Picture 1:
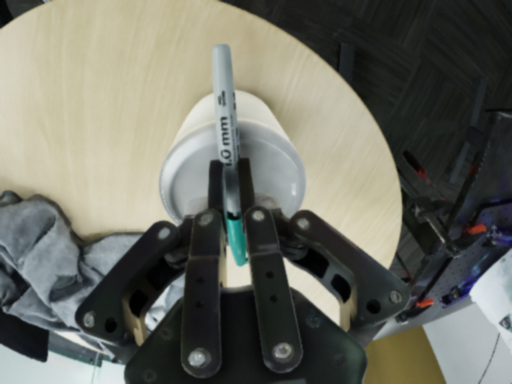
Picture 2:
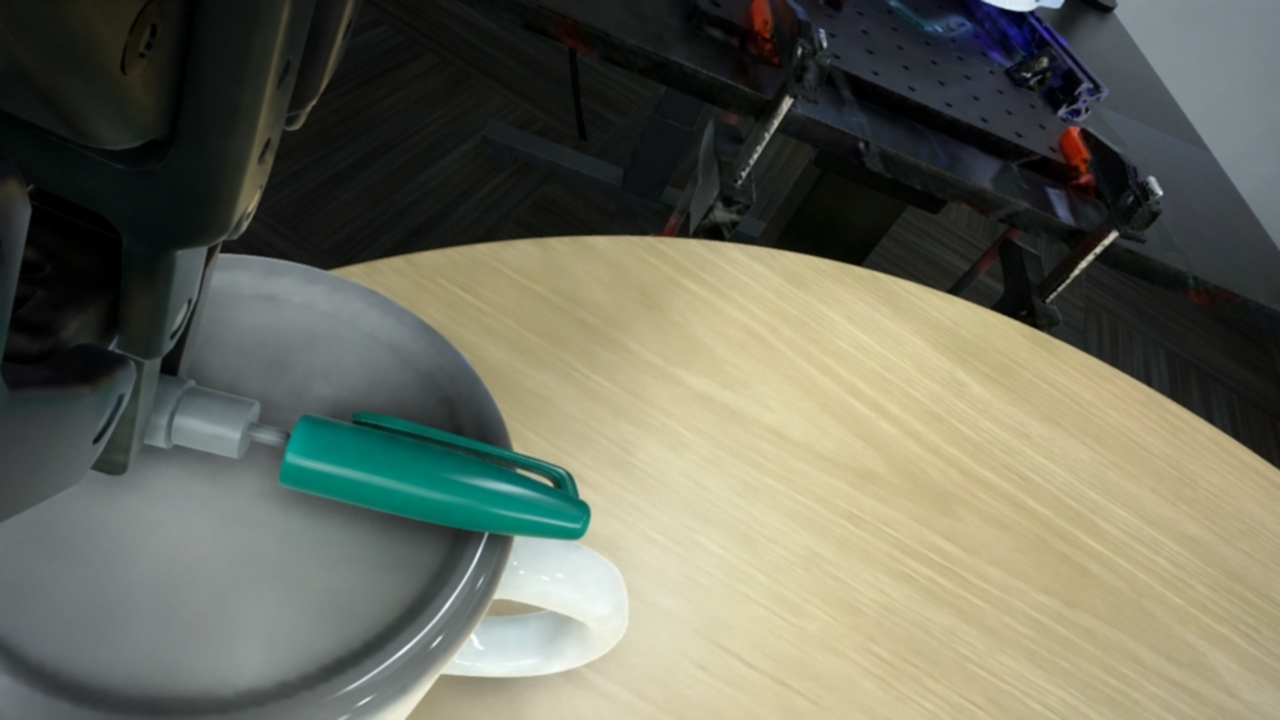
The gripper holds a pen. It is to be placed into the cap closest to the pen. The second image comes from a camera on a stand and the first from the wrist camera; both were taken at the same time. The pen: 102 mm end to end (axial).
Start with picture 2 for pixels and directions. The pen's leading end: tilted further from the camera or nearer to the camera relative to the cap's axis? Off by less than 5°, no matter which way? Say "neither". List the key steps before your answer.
Leading end at (291, 440)
10 mm back along its center line: (226, 424)
If it were straight, that would be at (226, 424)
The difference has a component of 0.0 px further from the camera
At about 1.43 px/mm, that's 0.0 / 1.43 = 0.0 mm
Its tail end leans asin(0.0 / 10) = 0° that way
Final answer: neither
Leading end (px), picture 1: (235, 215)
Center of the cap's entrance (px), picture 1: (234, 214)
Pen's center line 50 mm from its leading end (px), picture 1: (228, 144)
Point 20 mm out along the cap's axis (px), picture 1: (232, 189)
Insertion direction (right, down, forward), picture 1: [0.03, 0.81, 0.59]
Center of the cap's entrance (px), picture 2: (292, 448)
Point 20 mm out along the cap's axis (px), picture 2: (161, 416)
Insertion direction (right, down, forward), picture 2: [0.93, 0.28, 0.23]
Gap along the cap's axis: 0.3 mm
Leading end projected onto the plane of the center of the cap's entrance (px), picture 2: (293, 441)
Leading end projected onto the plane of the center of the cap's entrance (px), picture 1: (235, 216)
